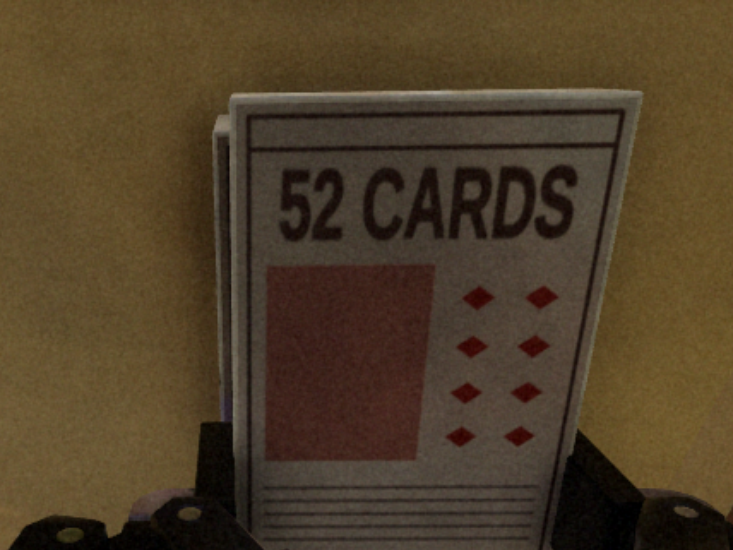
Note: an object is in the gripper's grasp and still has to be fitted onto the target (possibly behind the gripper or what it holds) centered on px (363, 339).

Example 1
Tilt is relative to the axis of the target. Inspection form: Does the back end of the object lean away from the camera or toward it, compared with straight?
The back end leans 6° toward the camera.

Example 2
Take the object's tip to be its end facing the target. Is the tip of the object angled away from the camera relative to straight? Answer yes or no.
yes

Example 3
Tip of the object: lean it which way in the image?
Right

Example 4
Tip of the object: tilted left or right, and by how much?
Left by 4°

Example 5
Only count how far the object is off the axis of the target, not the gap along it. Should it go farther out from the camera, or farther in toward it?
Farther out from the camera, 6.5 mm.

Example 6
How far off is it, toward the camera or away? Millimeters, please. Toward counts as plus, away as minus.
+6.5 mm

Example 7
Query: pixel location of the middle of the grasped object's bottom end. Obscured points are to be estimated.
(392, 331)

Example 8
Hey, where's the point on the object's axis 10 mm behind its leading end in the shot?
(402, 347)

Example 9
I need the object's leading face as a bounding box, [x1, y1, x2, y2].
[229, 88, 596, 520]

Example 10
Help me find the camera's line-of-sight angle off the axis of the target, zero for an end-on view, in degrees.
27°

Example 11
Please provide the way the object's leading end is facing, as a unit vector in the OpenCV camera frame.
[0.01, -0.41, 0.91]

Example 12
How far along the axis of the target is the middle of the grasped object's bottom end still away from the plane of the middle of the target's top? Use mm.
12.8 mm

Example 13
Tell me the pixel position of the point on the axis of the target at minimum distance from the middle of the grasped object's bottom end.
(369, 366)

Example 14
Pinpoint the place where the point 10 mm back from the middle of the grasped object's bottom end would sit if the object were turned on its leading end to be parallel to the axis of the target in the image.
(400, 353)

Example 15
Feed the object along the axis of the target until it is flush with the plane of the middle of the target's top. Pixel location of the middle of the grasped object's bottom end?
(384, 306)
